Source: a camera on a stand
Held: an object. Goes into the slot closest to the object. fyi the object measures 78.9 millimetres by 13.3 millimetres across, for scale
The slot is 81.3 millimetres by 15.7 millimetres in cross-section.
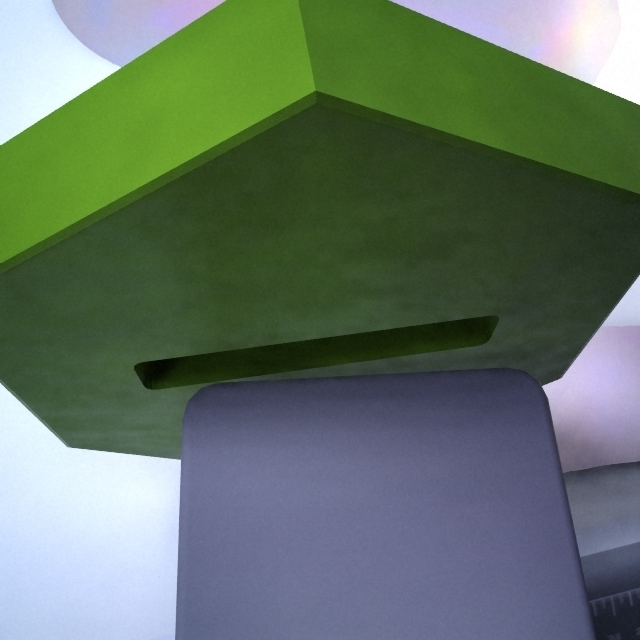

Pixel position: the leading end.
(361, 382)
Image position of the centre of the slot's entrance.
(319, 353)
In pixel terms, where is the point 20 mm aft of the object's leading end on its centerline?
(369, 470)
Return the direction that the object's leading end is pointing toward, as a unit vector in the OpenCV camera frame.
[-0.05, -0.90, 0.44]
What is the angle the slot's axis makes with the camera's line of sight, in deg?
66
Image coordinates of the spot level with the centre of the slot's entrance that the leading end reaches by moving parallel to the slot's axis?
(356, 352)
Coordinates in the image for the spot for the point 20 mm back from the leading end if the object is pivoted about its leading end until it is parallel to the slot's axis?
(377, 468)
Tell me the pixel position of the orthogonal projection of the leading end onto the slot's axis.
(324, 383)
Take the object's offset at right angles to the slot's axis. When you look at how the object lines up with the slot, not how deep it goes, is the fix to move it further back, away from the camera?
No
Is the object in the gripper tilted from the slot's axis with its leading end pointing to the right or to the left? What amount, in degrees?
5° right
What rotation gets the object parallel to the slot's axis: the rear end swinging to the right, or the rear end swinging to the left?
Right
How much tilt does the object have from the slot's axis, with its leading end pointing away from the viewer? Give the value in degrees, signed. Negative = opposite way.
-1
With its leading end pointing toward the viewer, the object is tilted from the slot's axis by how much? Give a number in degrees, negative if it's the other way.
1
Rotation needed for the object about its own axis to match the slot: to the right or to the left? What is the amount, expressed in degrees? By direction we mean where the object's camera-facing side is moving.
1° right
